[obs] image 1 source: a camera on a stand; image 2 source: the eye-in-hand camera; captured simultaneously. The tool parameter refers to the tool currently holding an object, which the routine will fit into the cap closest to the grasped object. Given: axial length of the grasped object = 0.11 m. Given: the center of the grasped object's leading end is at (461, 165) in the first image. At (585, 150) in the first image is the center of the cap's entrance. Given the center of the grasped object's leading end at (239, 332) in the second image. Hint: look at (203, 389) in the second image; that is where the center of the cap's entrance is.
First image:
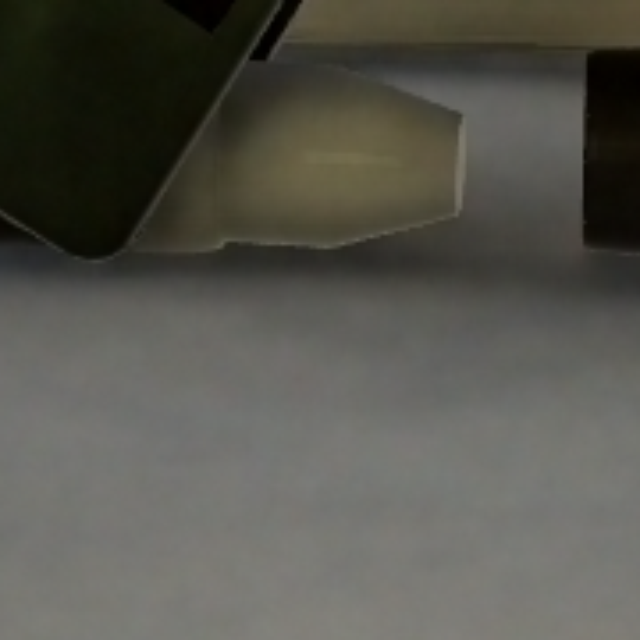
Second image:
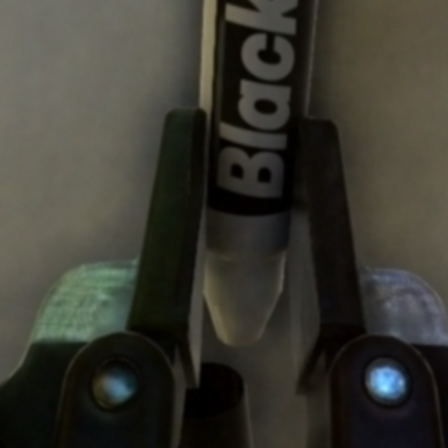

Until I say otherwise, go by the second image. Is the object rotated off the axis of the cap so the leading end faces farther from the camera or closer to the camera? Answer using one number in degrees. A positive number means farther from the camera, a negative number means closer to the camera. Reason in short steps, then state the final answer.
If it were straight, the object would be seen about 55° from end-on
It's seen about 54° from end-on
Its back end leans 55 - 54 = 1° closer to the camera, so its leading end points farther from the camera
Final answer: 1
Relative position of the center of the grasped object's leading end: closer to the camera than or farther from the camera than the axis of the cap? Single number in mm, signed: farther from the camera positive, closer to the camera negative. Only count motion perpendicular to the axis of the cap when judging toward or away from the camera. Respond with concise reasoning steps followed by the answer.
The second image: leading end at (239, 332), cap at (203, 389)
The first image: leading end at (461, 165), cap at (585, 150)
Let g be the gap along the axis, d the offset away from the second image's camera, and s the offset to the right in the second image
s ≈ 6.9 mm
In the second image it looks 8.7 mm out along the axis: 0.78 g + 0.63 d - 0.02 s = 8.7
In the first image it looks 1.4 mm across the axis (down is positive): 0.99 d - 0.1 s = 1.4
Solving: g = 9.6 mm, d = 2.1 mm
Final answer: 2.1
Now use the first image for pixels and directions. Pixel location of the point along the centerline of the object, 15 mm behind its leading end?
(274, 153)
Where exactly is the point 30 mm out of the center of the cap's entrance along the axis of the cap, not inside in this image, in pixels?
(201, 141)
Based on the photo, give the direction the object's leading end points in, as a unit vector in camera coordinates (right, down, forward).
[1.00, 0.07, -0.04]
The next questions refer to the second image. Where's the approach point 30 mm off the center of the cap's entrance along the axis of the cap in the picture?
(196, 239)
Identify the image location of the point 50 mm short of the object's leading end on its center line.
(256, 68)
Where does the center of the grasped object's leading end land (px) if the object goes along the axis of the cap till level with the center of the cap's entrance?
(240, 378)
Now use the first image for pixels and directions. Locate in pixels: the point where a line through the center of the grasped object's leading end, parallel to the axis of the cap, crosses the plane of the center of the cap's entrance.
(583, 167)
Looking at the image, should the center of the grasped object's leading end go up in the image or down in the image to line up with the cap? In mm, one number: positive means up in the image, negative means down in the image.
1.4
